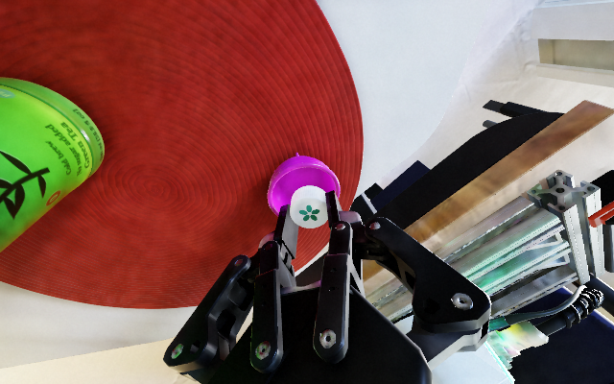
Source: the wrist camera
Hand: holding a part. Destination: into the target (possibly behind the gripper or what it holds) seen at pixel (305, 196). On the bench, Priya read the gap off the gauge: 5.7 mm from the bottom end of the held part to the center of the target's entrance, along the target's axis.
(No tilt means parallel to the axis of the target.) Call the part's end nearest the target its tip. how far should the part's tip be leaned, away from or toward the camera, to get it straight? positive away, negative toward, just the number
-6.5°

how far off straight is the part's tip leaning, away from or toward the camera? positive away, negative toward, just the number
+6.5°

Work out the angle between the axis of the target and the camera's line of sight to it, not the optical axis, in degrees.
38.1

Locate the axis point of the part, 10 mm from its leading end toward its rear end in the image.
(309, 208)

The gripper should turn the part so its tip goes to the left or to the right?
So the tip goes to the left.

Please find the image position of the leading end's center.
(310, 201)

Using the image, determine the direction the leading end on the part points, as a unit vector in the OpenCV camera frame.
[0.03, -0.53, 0.84]

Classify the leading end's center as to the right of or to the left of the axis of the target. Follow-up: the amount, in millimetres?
2.7 mm right

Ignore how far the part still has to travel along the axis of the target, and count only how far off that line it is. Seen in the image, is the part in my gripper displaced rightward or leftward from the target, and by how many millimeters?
Rightward, 2.7 mm

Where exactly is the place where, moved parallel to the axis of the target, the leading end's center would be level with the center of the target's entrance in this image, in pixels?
(308, 197)

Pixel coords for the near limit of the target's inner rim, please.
(296, 169)

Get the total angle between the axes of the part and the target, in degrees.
13.0
